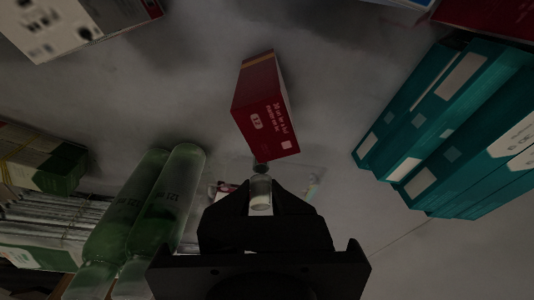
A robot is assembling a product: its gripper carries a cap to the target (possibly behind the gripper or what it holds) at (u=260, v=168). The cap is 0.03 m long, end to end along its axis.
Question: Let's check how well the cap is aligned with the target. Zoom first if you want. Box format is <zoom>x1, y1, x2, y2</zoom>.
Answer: <zoom>220, 130, 320, 230</zoom>
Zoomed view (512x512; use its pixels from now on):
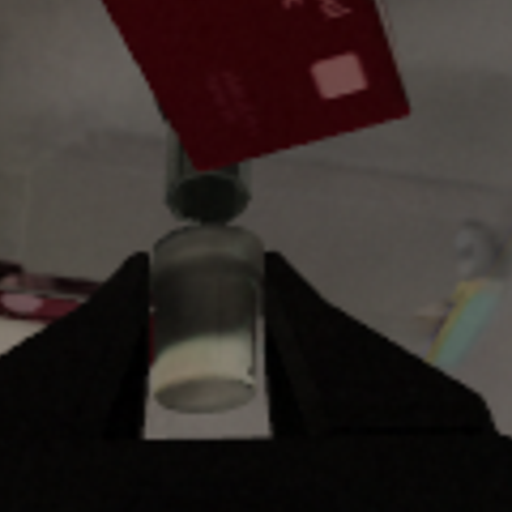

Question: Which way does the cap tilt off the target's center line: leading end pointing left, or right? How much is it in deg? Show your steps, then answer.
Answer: Leading end at (207, 248)
20 mm back along its center line: (206, 346)
If it were straight, that would be at (207, 334)
The difference has a component of 1.2 px left
At about 5.57 px/mm, that's 1.2 / 5.57 = 0.2 mm
Its rear end leans asin(0.2 / 20) = 1° that way, so its leading end points right
=> right, 1°

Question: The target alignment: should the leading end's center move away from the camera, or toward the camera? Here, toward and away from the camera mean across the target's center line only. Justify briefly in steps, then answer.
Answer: Leading end at (207, 248), target at (208, 199)
Gap along the axis ≈ 10.3 mm
Pushed straight on, it lands at (208, 208)
Its miss has a component of 9.6 px away from the camera
Scale that way ≈ 3.41 px/mm
Offset = 9.6 / 3.41 = 2.8 mm
=> toward

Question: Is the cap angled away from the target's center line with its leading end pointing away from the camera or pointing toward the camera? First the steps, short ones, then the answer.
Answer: If it were straight, the cap would be seen about 50° from end-on
It's seen about 61° from end-on
Its rear end leans 61 - 50 = 11° away from the camera, so its leading end points toward the camera
=> toward
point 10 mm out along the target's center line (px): (207, 237)
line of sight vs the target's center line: 47°
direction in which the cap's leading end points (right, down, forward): [-0.01, -0.79, 0.61]
